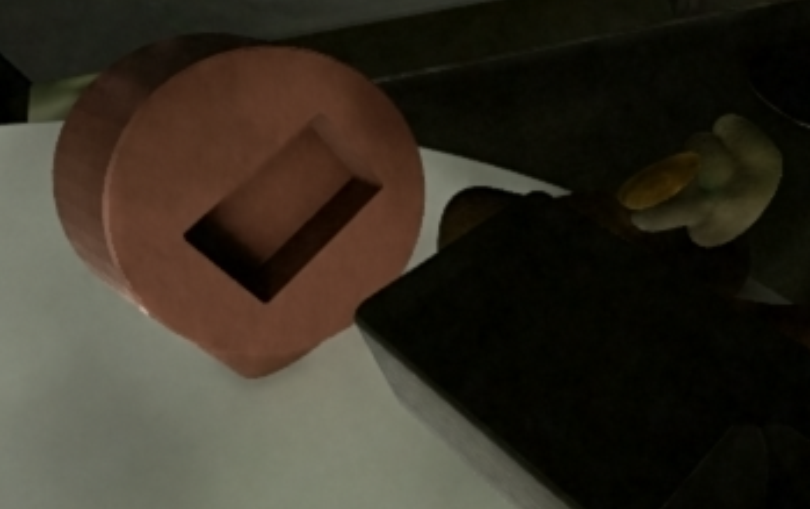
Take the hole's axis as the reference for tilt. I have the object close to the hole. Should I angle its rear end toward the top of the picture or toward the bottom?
Top
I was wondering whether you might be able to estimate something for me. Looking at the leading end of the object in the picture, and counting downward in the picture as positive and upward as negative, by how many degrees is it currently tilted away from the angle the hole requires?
-10°
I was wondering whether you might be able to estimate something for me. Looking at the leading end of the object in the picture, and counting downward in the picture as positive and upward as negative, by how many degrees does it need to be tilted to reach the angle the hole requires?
+10°
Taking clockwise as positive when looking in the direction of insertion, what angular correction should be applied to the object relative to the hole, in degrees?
-12°
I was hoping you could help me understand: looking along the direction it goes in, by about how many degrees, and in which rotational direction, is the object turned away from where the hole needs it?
12° clockwise
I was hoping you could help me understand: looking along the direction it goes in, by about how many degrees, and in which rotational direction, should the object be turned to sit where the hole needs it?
12° counterclockwise
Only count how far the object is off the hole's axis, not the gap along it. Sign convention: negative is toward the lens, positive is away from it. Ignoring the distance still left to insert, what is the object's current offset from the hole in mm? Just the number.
-5.8
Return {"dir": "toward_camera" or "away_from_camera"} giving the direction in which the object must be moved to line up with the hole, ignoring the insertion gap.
{"dir": "away_from_camera"}
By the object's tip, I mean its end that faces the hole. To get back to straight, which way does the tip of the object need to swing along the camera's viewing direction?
Away from the camera
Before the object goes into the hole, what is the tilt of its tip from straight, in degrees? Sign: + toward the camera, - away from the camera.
+5°
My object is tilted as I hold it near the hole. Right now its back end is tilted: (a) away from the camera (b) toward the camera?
a
